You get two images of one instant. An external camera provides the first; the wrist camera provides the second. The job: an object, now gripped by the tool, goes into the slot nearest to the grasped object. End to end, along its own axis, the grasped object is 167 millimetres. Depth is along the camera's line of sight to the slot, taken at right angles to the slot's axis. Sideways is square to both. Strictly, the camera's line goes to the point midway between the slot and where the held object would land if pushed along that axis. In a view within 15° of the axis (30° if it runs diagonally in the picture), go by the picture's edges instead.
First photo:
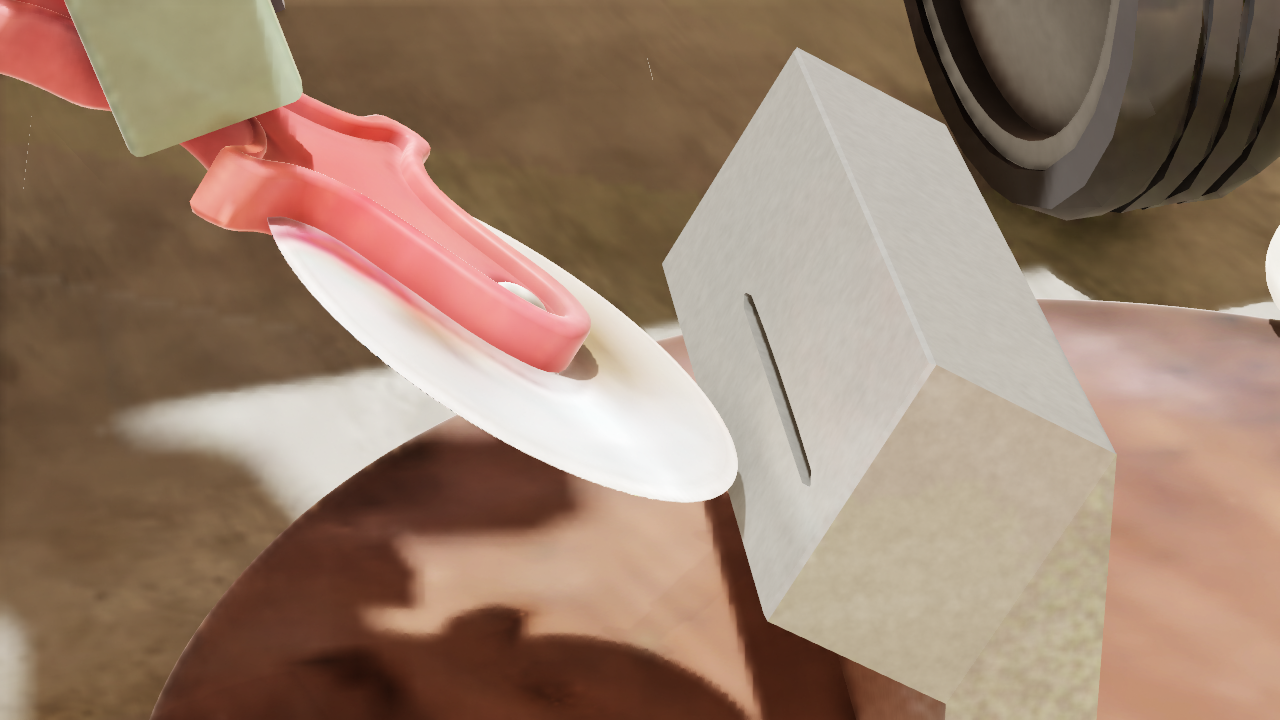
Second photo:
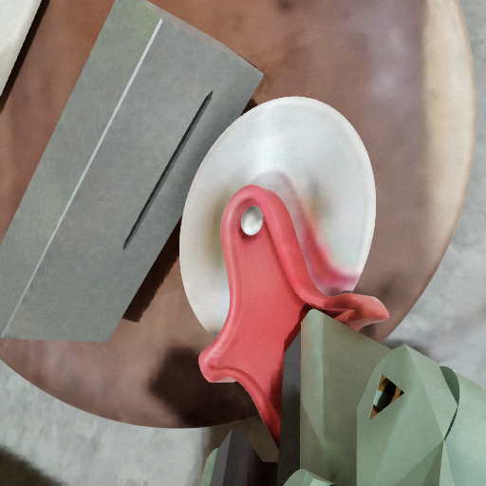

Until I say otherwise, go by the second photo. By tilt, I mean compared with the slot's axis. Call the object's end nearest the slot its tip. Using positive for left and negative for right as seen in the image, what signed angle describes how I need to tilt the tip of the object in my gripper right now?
3°

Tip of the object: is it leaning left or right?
Right.

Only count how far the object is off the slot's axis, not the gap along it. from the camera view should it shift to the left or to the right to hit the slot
to the left

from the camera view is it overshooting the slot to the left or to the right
to the right
